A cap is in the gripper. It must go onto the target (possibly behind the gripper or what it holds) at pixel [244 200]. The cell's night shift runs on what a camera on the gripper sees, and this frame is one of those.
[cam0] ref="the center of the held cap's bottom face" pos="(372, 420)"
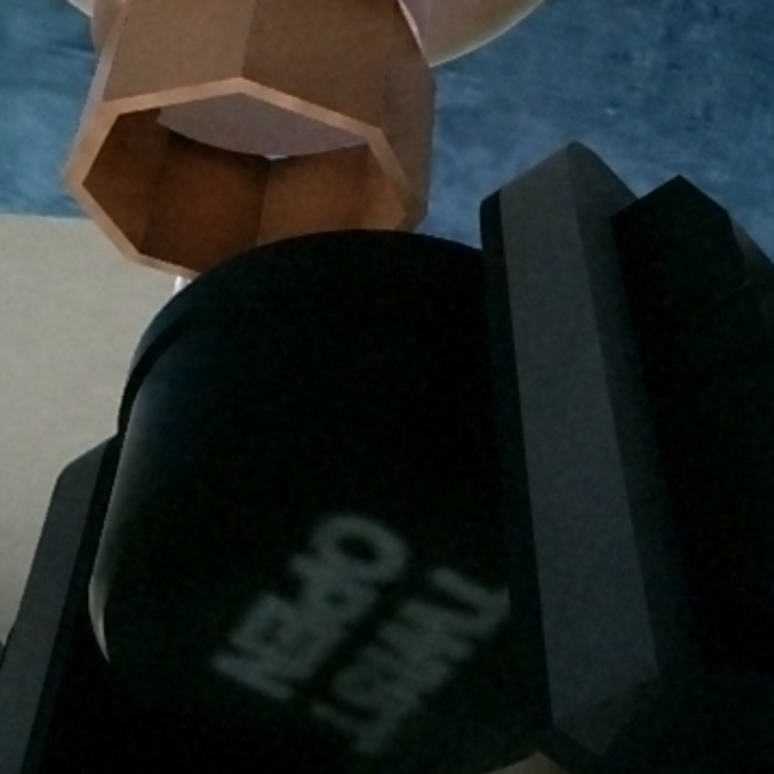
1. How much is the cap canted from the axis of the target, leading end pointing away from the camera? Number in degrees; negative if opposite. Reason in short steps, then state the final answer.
If it were straight, the cap would be seen about 63° from end-on
It's seen about 47° from end-on
Its tail end leans 63 - 47 = 16° closer to the camera, so its leading end points farther from the camera
=> 16
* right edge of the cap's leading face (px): (611, 448)
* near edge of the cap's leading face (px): (407, 230)
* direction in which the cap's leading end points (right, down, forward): [0.00, -0.54, 0.84]
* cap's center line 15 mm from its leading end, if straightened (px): (351, 652)
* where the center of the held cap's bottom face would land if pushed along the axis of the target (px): (391, 215)
